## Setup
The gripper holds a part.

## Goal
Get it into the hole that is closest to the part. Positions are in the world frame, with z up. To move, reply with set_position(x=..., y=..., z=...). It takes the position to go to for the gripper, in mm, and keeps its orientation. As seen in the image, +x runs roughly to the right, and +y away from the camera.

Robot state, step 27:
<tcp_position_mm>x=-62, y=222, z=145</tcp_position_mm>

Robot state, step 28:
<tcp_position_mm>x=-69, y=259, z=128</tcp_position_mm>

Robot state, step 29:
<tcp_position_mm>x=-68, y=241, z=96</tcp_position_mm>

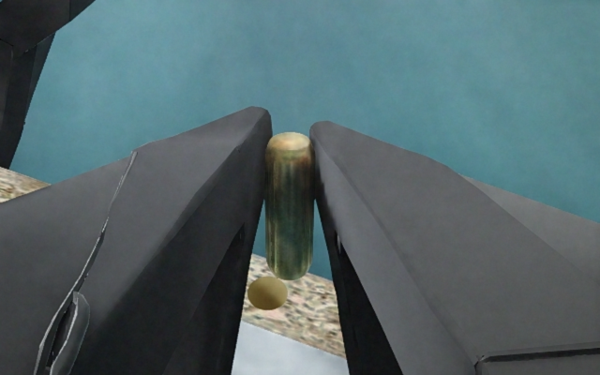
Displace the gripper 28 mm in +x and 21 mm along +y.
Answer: set_position(x=-40, y=262, z=96)
